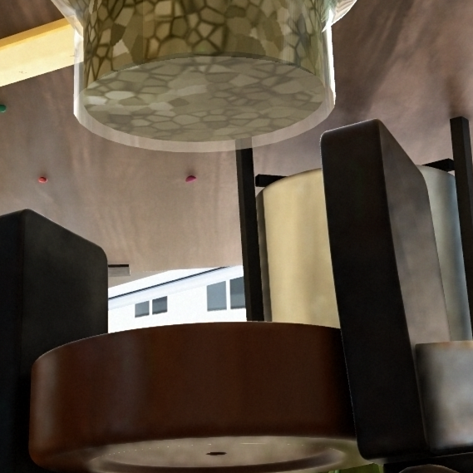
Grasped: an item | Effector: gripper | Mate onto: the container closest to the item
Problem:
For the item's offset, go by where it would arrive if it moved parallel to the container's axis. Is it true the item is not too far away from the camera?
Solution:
Yes
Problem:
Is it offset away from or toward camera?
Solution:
Toward
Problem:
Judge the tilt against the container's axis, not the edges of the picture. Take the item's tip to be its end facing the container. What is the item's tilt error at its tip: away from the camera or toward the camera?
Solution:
The tip is off by 6° away from the camera.
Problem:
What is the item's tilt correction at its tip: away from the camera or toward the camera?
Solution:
The tip needs 6° toward the camera.
